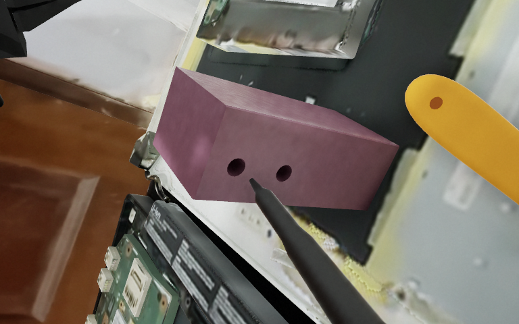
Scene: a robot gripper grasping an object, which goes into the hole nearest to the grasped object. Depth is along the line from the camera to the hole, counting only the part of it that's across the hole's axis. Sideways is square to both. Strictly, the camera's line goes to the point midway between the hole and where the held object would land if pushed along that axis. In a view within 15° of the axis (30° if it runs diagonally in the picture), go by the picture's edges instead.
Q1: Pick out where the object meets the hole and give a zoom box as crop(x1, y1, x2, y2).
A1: crop(170, 100, 330, 260)
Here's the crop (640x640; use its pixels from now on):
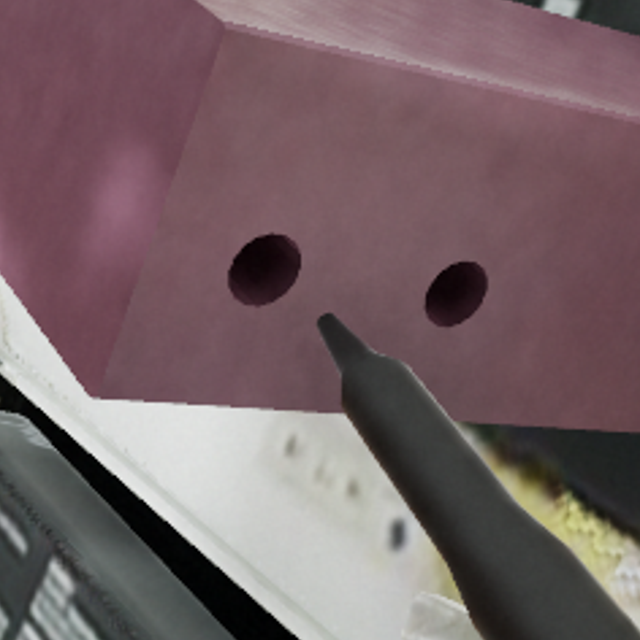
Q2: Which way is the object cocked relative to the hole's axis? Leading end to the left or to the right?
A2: right
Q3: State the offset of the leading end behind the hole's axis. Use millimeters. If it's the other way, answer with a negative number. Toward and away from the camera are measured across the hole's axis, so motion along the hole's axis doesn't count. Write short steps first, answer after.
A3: Leading end at (325, 321), hole at (265, 270)
Gap along the axis ≈ 10.9 mm
Pushed straight in, it lands at (248, 245)
Its miss has a component of 29.1 px toward the viewer
Scale that way ≈ 11.14 px/mm
Offset = 29.1 / 11.14 = 2.6 mm
=> -2.6
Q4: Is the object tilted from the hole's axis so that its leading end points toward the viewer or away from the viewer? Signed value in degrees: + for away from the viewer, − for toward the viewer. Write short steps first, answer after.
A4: Leading end at (325, 321)
20 mm back along its center line: (483, 535)
If it were straight, that would be at (503, 498)
The difference has a component of 14.6 px away from the viewer
At about 11.46 px/mm, that's 14.6 / 11.46 = 1.3 mm
Its back end leans asin(1.3 / 20) = 4° that way, so its leading end points toward the viewer
=> -4
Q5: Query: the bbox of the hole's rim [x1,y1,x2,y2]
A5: [228, 234, 301, 306]
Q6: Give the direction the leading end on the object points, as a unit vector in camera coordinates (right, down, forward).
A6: [-0.45, -0.56, 0.70]
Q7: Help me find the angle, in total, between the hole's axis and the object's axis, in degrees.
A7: 7
